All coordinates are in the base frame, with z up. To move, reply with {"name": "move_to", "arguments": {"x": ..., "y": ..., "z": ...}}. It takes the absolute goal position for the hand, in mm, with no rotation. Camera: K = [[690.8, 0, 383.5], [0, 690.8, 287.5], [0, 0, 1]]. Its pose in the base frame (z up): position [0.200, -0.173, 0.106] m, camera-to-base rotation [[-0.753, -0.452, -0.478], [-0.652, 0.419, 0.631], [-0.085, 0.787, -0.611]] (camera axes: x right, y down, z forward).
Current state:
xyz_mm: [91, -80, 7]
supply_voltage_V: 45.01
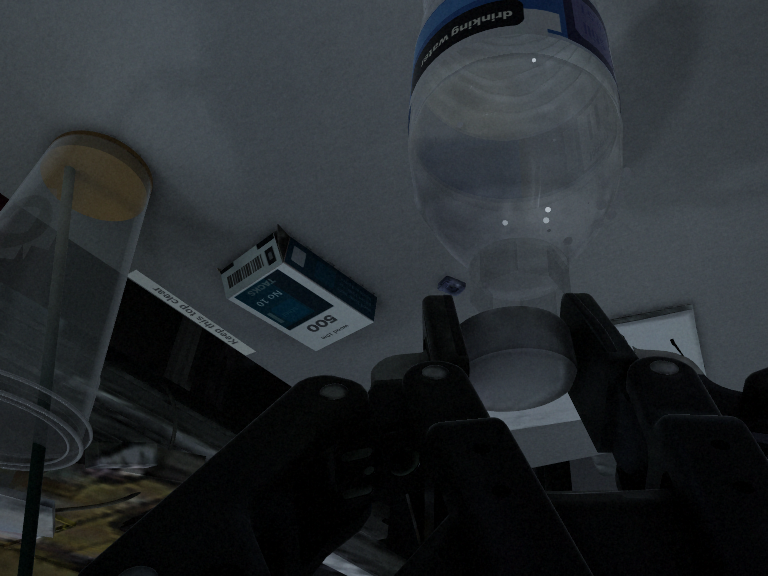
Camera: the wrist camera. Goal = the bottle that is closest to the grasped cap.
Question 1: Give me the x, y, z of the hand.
[91, -80, 7]
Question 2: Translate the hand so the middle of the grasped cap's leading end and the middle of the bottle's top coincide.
{"name": "move_to", "arguments": {"x": 92, "y": -85, "z": -2}}
